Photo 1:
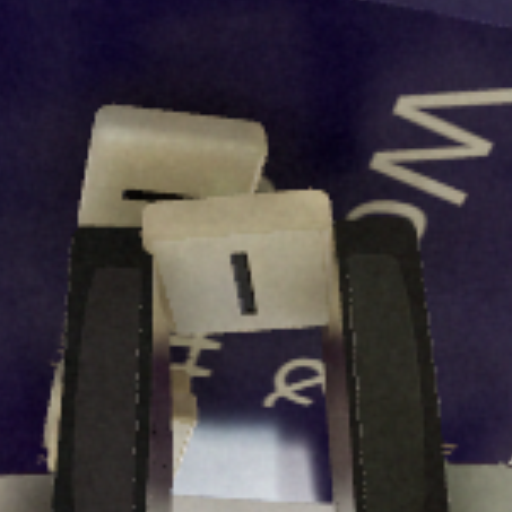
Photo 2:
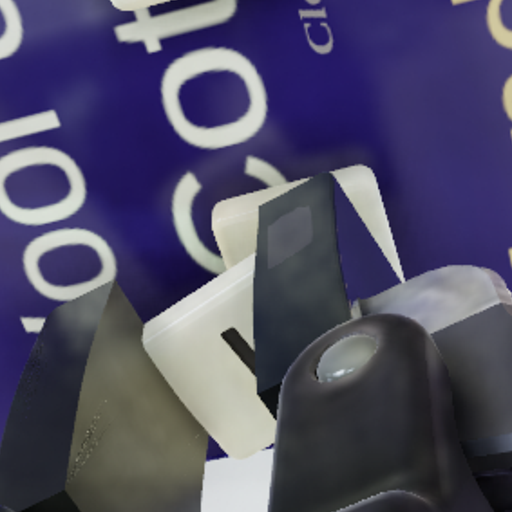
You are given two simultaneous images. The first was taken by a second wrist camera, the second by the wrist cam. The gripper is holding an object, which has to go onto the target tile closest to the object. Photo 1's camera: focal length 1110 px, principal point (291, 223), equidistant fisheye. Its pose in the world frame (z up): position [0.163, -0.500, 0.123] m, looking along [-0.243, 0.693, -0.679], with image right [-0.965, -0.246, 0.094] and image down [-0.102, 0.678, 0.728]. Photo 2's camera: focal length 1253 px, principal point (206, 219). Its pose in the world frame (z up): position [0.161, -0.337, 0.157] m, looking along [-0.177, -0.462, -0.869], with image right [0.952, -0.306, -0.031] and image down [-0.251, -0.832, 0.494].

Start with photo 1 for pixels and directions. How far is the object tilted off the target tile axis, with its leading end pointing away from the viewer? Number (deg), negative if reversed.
-4
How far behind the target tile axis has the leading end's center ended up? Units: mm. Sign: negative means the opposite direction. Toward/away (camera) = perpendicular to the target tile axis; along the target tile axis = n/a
-0.5
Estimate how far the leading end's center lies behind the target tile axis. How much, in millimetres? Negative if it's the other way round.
-0.5
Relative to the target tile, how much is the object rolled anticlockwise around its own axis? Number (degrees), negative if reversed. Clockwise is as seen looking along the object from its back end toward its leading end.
19
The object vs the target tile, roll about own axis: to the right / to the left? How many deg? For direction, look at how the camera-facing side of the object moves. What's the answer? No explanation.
19 deg left
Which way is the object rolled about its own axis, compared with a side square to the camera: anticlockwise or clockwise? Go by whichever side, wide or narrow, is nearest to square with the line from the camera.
anticlockwise
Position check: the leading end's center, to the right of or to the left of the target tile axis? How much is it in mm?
7.9 mm right
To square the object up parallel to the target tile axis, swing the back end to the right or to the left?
right
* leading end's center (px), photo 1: (244, 251)
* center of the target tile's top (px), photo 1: (169, 200)
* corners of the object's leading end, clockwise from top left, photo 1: (140, 201), (328, 186), (337, 296), (170, 308)
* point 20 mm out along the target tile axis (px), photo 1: (173, 340)
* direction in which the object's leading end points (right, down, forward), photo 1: [-0.04, -0.77, 0.63]
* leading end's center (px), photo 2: (255, 346)
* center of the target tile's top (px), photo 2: (312, 269)
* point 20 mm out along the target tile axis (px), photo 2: (320, 373)
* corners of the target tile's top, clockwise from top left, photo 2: (206, 221), (374, 177), (414, 316), (256, 355)
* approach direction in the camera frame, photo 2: [0.03, -0.49, 0.87]
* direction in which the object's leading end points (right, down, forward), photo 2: [0.02, -0.42, 0.91]
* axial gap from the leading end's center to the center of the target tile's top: 8.9 mm
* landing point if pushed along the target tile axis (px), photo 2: (255, 301)
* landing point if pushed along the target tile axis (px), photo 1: (238, 192)
